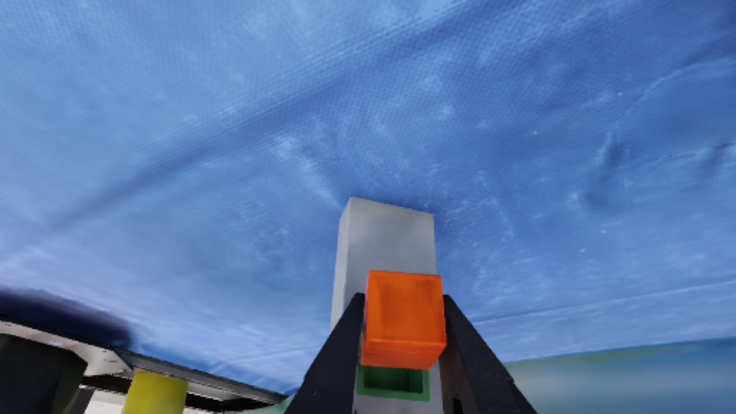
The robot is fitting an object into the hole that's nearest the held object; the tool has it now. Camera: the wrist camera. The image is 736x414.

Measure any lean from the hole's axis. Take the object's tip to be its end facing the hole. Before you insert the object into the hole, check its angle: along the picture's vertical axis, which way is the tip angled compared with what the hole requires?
Down
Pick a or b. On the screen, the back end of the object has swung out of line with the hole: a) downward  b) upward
b
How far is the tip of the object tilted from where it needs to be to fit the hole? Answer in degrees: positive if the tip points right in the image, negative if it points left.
+13°
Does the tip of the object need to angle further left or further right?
Further left
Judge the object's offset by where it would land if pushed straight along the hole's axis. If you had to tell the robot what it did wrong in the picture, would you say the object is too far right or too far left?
I'd say it's too far left.
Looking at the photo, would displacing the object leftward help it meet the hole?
No
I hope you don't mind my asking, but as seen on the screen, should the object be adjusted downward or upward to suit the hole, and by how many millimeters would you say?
Downward, 1 mm
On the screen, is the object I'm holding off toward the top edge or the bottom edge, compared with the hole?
top
